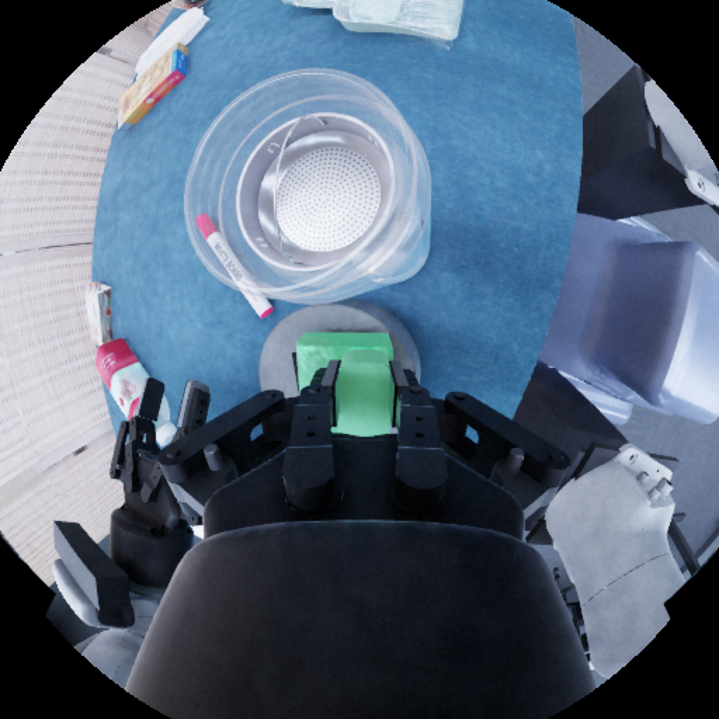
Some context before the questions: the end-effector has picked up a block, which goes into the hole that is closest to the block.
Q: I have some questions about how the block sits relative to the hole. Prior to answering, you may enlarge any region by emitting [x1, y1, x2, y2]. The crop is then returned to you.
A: [210, 240, 430, 460]
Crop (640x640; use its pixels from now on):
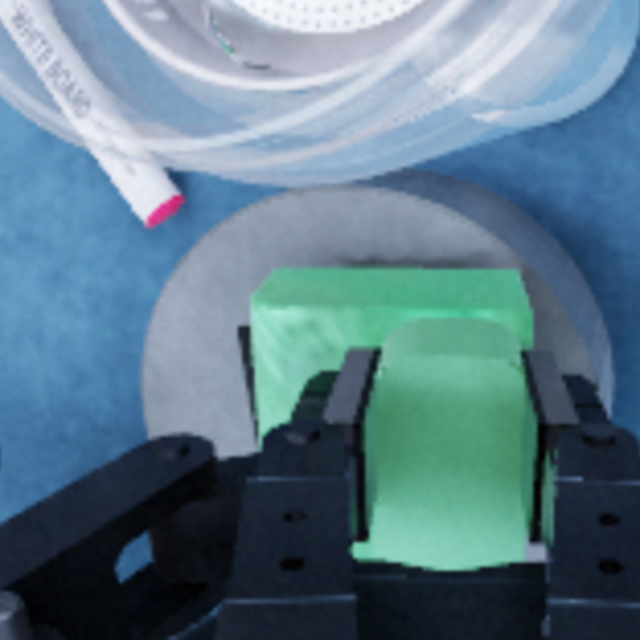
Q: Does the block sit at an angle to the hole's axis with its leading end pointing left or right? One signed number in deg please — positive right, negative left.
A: -13
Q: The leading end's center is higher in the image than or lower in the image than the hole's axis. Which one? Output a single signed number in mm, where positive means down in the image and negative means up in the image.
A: -19.7
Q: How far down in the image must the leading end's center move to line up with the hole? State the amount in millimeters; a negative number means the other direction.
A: 19.7
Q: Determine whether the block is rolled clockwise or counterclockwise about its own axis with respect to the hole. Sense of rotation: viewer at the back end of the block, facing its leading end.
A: clockwise
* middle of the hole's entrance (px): (351, 435)
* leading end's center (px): (396, 391)
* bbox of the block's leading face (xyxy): [273, 266, 519, 503]
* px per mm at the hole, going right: 3.4
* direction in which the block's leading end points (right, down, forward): [0.02, -0.31, 0.95]
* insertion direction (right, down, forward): [0.24, -0.30, 0.92]
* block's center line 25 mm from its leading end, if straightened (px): (365, 429)
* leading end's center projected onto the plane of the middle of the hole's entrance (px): (409, 375)
